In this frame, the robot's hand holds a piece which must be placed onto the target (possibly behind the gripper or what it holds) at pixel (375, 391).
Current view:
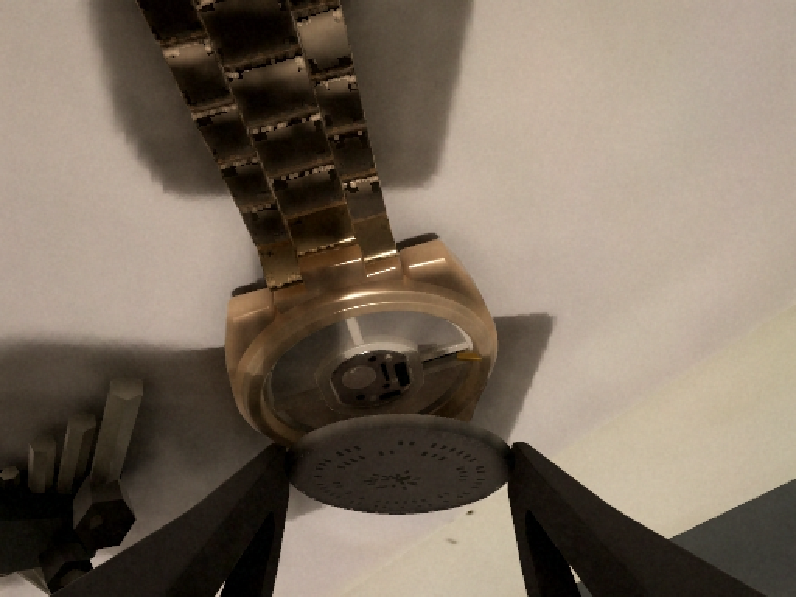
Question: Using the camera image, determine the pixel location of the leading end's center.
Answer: (399, 468)
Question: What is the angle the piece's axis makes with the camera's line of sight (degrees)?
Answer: 67.4
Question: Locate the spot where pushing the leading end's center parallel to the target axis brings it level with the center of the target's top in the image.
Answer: (393, 444)
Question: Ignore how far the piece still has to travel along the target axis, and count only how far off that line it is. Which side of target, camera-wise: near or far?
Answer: Far.
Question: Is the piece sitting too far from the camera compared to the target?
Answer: Yes
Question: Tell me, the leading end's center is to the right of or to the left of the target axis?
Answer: Right
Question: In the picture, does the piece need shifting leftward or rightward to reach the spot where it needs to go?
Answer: It needs shifting leftward.
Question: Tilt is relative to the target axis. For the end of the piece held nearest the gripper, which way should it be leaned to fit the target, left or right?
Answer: right
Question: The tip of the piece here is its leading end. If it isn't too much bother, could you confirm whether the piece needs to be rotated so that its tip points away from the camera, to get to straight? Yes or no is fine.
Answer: Yes
